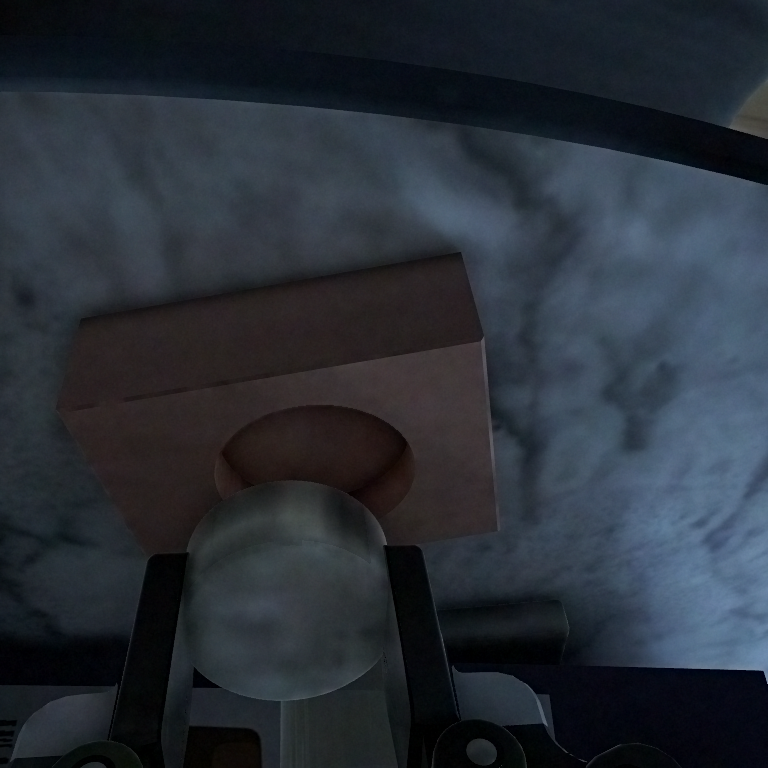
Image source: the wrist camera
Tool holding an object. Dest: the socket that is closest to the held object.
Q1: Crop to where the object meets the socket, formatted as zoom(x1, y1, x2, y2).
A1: zoom(70, 290, 490, 710)
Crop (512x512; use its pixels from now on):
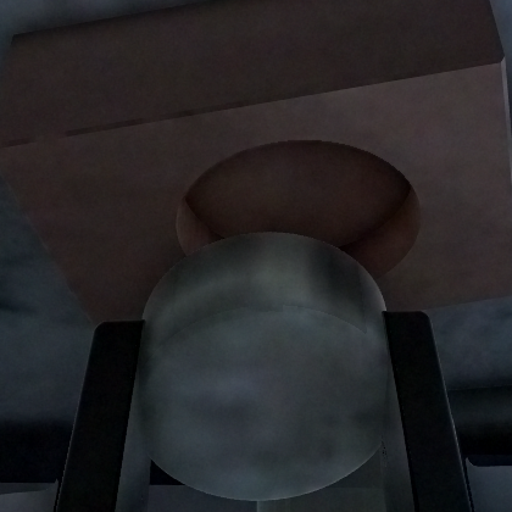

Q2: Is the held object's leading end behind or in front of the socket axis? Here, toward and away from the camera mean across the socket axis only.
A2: Behind

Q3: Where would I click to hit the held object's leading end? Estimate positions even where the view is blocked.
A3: (266, 330)

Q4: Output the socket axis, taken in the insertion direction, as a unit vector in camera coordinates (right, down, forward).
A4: [-0.09, -0.68, 0.72]

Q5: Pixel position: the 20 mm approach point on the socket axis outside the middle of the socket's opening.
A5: (304, 336)

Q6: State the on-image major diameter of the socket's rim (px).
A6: 245 px

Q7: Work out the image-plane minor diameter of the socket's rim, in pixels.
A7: 159 px

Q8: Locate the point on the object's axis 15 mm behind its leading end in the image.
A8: (267, 404)

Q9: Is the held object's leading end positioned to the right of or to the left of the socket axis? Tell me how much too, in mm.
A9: Left, 5.5 mm

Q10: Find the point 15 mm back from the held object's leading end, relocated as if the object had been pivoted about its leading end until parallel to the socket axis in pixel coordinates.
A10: (266, 421)

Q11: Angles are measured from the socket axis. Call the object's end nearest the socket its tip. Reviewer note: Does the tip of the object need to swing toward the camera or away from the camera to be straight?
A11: The tip needs to swing 14° toward the camera.

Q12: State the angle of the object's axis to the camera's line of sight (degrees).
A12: 41°

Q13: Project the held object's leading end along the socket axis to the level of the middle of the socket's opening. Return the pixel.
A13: (265, 265)

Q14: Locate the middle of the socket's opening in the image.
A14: (300, 226)
